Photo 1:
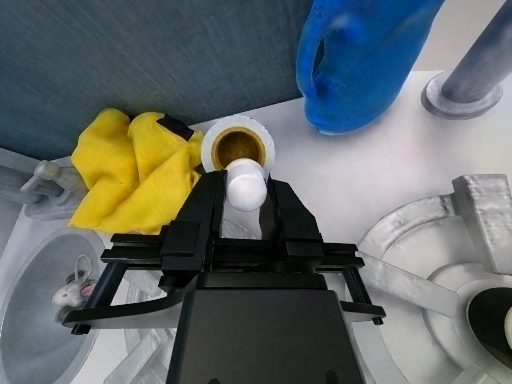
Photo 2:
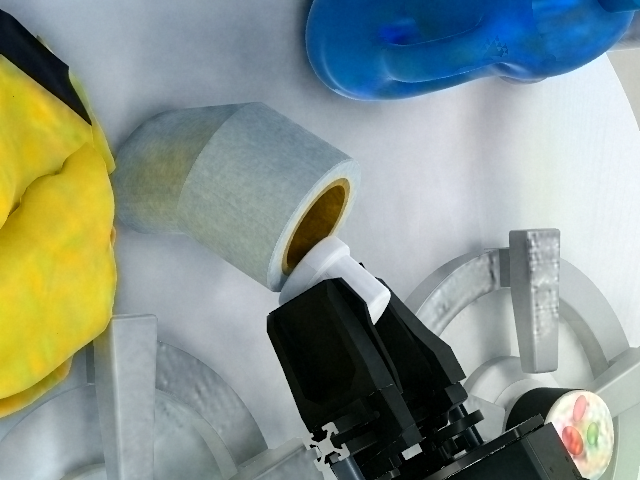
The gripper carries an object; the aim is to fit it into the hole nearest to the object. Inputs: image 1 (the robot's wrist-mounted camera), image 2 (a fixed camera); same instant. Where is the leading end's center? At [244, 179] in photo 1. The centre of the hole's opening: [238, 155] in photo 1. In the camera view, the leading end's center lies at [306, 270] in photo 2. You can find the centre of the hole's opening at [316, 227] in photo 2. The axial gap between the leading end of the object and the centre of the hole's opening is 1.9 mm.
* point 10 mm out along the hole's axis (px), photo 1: [238, 157]
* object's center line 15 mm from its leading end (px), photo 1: [245, 188]
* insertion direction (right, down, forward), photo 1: [-0.10, -0.28, 0.95]
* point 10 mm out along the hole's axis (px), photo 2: [344, 245]
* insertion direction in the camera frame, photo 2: [-0.80, -0.52, 0.30]
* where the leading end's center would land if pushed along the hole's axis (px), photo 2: [300, 266]
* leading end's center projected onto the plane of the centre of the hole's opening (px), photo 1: [243, 178]

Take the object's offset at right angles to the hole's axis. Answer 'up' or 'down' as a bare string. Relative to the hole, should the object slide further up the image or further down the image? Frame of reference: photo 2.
up

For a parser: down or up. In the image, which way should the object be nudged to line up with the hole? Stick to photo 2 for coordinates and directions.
up

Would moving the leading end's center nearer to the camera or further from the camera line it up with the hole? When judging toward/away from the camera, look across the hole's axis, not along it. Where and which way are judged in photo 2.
nearer

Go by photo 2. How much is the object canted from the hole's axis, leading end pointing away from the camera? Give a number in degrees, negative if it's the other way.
-3.5

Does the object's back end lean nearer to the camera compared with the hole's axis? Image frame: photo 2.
no

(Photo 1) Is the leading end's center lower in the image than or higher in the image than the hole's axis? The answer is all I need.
lower

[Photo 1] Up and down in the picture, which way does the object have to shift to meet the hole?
Up
